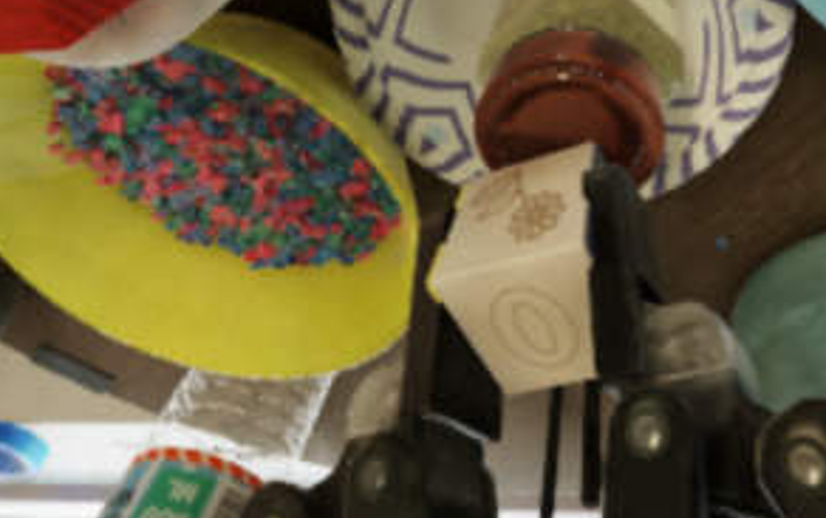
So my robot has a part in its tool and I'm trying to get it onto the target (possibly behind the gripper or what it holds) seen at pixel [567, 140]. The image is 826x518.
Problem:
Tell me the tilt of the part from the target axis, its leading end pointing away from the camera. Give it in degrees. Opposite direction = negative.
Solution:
4
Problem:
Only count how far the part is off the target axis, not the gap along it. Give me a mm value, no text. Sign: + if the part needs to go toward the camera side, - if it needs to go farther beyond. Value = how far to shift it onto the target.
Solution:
6.5
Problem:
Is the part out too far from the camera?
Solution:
Yes
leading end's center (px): (557, 215)
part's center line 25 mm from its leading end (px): (542, 305)
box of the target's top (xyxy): [472, 56, 664, 210]
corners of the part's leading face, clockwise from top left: (463, 178), (595, 138), (648, 250), (524, 281)
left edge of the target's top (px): (472, 126)
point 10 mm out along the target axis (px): (563, 168)
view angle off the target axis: 37°
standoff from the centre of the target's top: 17.7 mm
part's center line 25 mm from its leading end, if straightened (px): (543, 313)
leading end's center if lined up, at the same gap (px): (560, 192)
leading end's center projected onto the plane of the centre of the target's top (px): (564, 162)
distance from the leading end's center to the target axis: 6.5 mm
